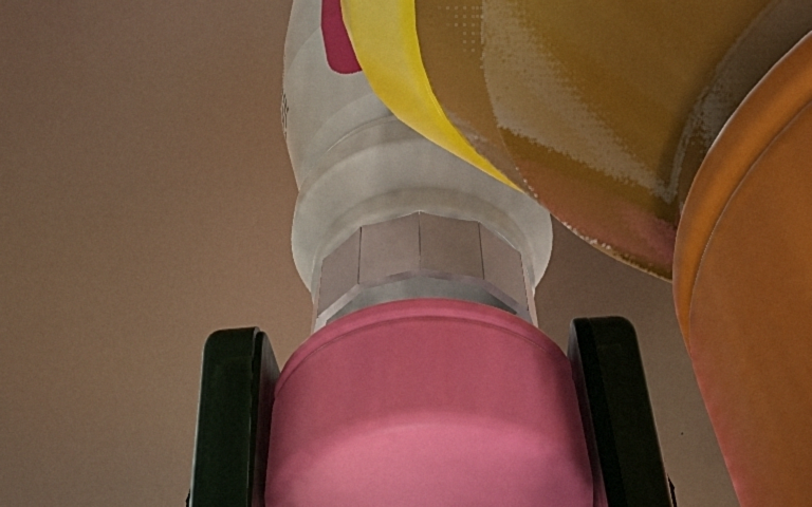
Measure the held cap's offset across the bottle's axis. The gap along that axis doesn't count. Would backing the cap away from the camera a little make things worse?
No

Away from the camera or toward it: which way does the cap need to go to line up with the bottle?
away
